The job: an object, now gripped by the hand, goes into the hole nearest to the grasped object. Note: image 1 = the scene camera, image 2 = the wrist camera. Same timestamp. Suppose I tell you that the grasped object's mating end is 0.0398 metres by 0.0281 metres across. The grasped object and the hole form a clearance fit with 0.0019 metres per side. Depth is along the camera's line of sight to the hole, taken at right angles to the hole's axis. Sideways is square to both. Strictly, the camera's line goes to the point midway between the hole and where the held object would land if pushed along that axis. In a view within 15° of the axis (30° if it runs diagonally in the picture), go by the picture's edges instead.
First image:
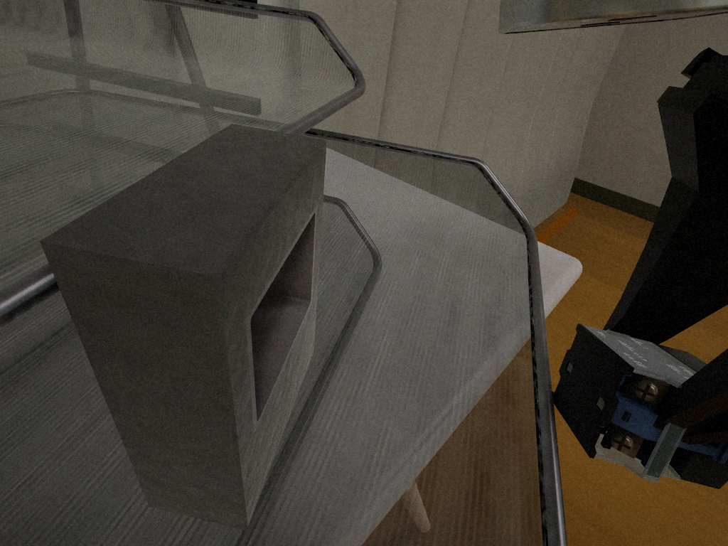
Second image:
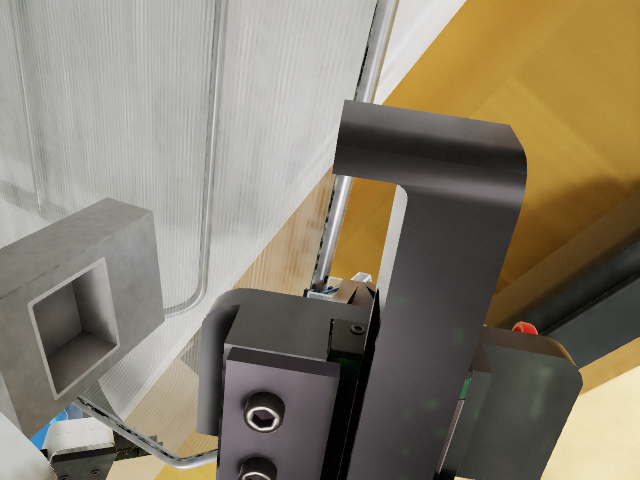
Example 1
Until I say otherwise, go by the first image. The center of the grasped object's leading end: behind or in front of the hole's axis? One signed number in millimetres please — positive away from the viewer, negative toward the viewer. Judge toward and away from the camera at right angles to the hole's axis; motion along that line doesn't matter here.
30
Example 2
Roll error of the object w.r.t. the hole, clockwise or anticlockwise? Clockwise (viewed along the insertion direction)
clockwise
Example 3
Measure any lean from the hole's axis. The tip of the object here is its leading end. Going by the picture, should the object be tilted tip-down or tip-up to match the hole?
tip-down
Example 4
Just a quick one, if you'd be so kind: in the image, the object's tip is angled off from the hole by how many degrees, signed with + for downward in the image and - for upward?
-2.8°
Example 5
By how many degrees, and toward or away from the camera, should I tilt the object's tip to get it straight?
2.9 degrees, away from the camera.
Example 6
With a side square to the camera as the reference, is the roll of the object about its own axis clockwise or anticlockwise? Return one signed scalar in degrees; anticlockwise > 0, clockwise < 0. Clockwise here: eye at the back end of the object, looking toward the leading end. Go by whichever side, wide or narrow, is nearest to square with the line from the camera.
22.0
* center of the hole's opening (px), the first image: [288, 308]
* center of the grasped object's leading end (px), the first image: [583, 383]
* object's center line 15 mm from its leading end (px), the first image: [632, 396]
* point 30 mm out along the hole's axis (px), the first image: [409, 333]
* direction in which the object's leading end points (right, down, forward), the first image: [-0.97, -0.25, 0.03]
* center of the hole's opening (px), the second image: [80, 327]
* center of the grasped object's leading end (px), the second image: [308, 323]
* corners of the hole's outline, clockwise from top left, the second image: [31, 305], [102, 261], [117, 344], [56, 395]
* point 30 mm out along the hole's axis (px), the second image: [141, 353]
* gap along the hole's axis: 86 mm
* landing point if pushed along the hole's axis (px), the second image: [118, 258]
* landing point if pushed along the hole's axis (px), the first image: [307, 326]
